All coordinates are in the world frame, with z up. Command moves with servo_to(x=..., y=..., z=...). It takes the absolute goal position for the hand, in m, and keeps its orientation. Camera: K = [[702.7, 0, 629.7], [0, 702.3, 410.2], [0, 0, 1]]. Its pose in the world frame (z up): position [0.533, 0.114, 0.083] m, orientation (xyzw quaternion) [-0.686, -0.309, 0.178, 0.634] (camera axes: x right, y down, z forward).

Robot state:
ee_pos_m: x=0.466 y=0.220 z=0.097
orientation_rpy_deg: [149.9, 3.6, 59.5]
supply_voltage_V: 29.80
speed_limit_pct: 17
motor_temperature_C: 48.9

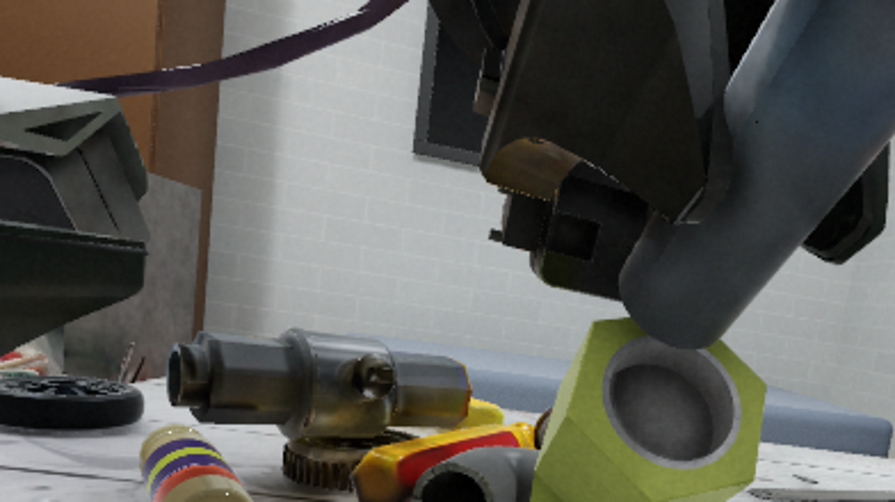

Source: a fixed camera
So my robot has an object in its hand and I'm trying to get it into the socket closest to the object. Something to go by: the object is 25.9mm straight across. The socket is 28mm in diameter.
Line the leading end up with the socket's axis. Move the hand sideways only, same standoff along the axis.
servo_to(x=0.476, y=0.214, z=0.080)
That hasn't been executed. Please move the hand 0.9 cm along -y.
servo_to(x=0.466, y=0.211, z=0.097)
